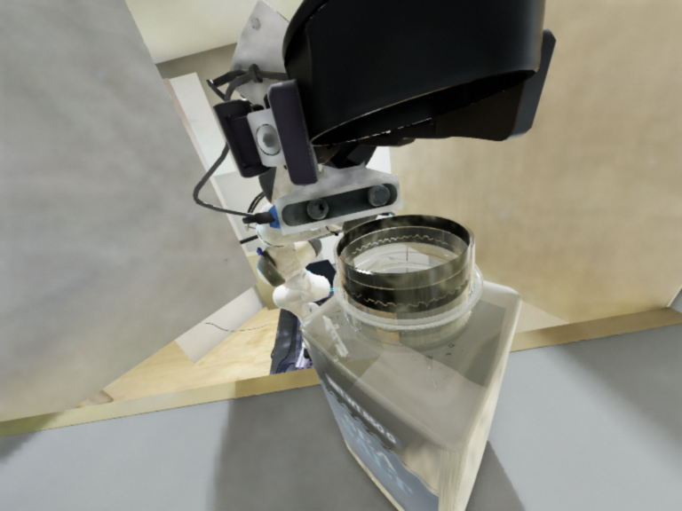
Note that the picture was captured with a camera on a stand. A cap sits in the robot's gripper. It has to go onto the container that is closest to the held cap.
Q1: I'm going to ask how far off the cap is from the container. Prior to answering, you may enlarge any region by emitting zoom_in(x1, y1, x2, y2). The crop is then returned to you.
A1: zoom_in(260, 0, 670, 410)
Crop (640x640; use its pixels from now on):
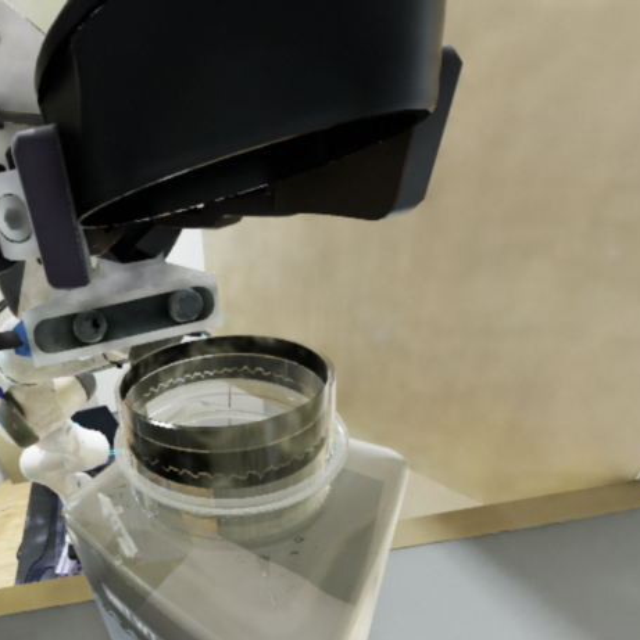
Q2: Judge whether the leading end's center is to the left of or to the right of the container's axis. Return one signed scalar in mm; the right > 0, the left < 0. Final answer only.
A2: 4
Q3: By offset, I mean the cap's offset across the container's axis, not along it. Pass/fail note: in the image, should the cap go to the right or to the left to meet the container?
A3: To the left
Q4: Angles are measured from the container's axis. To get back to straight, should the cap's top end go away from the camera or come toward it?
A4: Toward
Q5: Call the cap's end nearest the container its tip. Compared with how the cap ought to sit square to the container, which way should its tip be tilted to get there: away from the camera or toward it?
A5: Away from the camera
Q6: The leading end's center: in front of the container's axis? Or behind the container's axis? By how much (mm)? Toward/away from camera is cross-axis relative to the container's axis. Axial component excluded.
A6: In front, 3 mm
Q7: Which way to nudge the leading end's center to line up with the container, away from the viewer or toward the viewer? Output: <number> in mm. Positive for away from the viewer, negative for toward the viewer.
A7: 3
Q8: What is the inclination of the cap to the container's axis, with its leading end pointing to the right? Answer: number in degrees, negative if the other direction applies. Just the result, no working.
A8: 3
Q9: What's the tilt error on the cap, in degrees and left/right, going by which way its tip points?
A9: 3° right
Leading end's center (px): (223, 185)
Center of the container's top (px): (214, 371)
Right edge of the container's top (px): (332, 360)
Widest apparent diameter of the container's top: 224 px
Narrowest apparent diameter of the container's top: 96 px
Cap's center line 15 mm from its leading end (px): (211, 77)
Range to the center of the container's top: 8.2 cm
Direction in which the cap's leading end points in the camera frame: [0.24, 0.89, 0.38]
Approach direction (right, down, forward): [0.20, 0.86, 0.47]
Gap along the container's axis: 37 mm
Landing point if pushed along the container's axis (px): (234, 374)
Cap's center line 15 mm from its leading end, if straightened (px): (216, 72)
